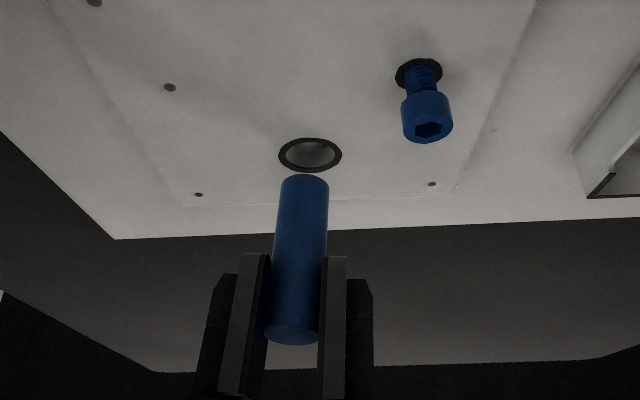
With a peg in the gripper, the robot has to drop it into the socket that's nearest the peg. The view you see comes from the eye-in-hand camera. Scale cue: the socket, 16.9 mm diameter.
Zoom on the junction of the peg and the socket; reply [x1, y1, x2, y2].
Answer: [140, 90, 440, 390]
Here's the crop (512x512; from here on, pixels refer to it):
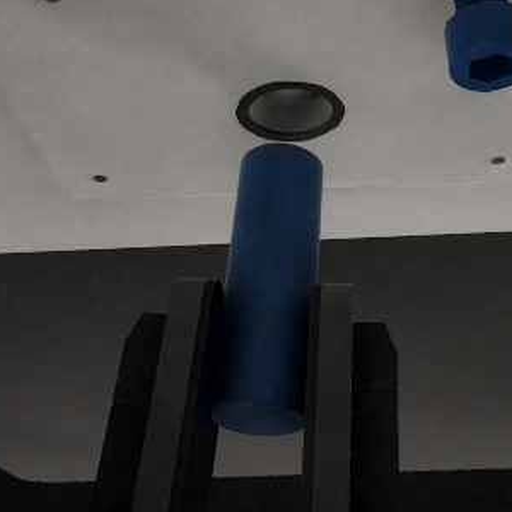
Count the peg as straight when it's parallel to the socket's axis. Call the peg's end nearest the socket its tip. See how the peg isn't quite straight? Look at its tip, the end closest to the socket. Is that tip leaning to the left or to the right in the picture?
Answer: Right
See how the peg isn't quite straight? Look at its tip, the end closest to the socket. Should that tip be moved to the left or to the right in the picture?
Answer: Left
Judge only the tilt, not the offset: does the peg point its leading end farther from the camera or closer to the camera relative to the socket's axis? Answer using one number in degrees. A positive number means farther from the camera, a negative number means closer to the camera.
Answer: 7
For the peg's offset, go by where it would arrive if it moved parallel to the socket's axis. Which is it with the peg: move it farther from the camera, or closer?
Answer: Move it farther from the camera, 2 mm.
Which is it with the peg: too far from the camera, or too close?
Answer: Too close to the camera, 2 mm.
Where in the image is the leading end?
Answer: (282, 167)
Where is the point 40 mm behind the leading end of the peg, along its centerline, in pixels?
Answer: (264, 362)
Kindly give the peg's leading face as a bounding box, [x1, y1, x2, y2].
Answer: [240, 141, 323, 191]
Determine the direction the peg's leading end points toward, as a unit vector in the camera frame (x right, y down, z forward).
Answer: [0.06, -0.81, 0.58]
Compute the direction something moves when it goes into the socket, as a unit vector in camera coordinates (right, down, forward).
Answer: [-0.03, -0.88, 0.47]
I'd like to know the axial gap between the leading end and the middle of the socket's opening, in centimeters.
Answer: 1.3 cm
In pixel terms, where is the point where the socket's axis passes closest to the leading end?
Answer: (292, 171)
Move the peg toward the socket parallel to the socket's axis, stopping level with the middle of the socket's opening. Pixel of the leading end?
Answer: (281, 108)
